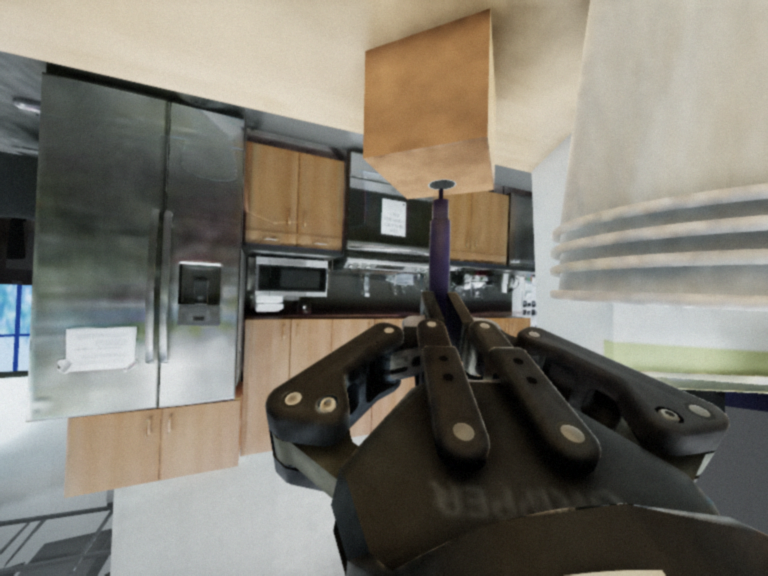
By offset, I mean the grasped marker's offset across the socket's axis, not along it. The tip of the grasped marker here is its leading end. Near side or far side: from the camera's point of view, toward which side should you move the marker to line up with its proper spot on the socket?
Near side
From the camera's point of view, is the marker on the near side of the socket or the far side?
The far side.
